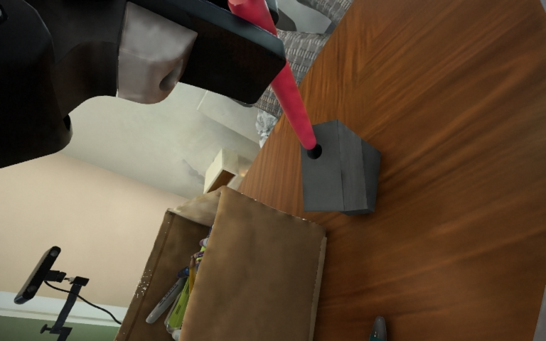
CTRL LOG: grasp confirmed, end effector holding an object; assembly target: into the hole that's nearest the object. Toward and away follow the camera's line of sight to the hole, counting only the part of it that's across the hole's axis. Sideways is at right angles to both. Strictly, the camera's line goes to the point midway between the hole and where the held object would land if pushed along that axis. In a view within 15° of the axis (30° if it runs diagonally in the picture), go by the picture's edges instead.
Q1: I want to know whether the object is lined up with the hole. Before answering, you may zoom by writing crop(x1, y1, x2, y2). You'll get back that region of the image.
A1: crop(260, 90, 360, 190)
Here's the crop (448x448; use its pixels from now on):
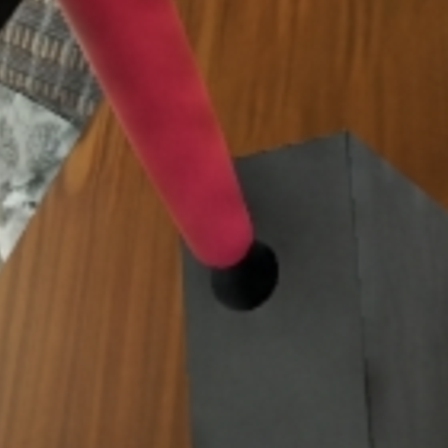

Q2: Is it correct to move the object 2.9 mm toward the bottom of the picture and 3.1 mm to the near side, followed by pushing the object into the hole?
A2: Not yet. Tilt the object's rear end 15.6 degrees toward the bottom of the picture and 10.9 degrees to the far side, pivoting on its leading end. Then make that move, and push it straight in.

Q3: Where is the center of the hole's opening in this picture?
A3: (243, 274)

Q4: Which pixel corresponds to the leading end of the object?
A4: (224, 243)

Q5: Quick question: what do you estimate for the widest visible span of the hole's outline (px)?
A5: 76 px

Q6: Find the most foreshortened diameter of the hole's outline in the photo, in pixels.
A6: 66 px

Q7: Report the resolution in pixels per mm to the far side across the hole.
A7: 6.4

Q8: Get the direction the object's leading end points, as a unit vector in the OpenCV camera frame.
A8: [0.31, 0.27, 0.91]

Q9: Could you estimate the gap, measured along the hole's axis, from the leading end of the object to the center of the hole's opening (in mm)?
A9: 3.2 mm

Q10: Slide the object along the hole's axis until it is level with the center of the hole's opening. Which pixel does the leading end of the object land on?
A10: (234, 248)

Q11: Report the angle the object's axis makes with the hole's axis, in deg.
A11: 19.0 degrees

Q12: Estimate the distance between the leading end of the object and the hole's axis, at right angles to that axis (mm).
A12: 4.2 mm
